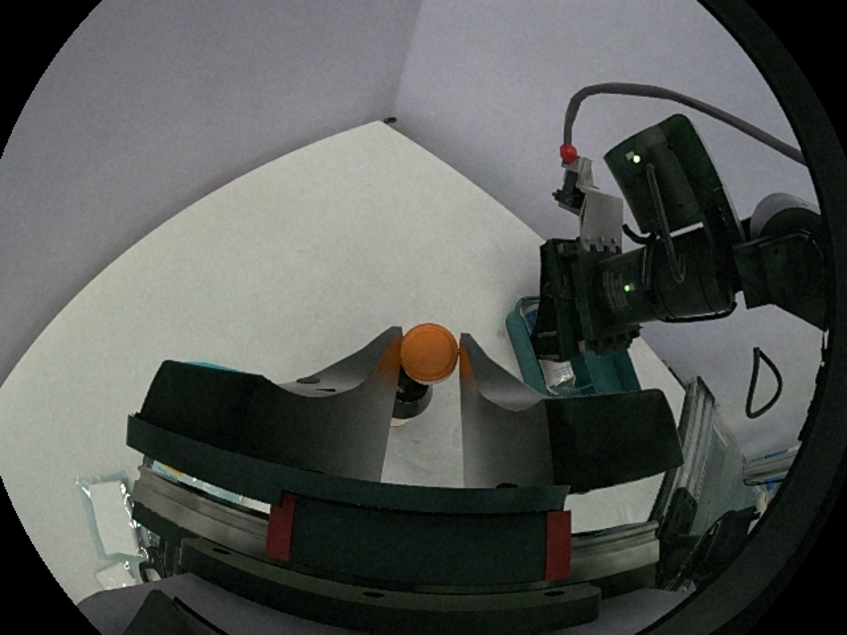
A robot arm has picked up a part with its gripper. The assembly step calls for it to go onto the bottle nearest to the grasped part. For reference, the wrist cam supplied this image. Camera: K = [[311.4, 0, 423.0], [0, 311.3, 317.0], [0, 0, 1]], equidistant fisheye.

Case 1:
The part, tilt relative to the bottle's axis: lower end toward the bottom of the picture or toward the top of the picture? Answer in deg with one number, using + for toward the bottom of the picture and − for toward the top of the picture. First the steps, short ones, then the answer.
Lower end at (429, 356)
10 mm back along its center line: (429, 353)
If it were straight, that would be at (435, 350)
The difference has a component of 3.7 px toward the bottom of the picture
At about 1.91 px/mm, that's 3.7 / 1.91 = 1.9 mm
Its top leans asin(1.9 / 10) = 11° that way, so its lower end points toward the top of the picture
Answer: -11
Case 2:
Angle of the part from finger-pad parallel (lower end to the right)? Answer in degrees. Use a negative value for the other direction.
0
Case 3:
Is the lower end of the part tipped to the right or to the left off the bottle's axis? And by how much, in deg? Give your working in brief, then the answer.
Lower end at (429, 356)
10 mm back along its center line: (429, 353)
If it were straight, that would be at (435, 350)
The difference has a component of 5.7 px to the left
At about 1.98 px/mm, that's 5.7 / 1.98 = 2.9 mm
Its top leans asin(2.9 / 10) = 17° that way, so its lower end points to the right
Answer: right, 17°
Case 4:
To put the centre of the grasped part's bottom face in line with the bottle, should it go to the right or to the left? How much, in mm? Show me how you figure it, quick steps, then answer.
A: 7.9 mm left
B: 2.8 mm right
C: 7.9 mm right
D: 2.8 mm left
Lower end at (429, 356), bottle at (412, 373)
Gap along the axis ≈ 29.0 mm
Pushed straight on, it lands at (417, 372)
Its miss has a component of 4.5 px to the right
Scale that way ≈ 1.63 px/mm
Offset = 4.5 / 1.63 = 2.8 mm
Answer: D
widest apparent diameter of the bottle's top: 40 px
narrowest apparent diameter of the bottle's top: 37 px
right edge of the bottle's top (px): (431, 375)
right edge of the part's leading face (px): (457, 357)
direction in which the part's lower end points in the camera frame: [0.05, 0.27, 0.96]
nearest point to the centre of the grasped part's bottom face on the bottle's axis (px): (424, 358)
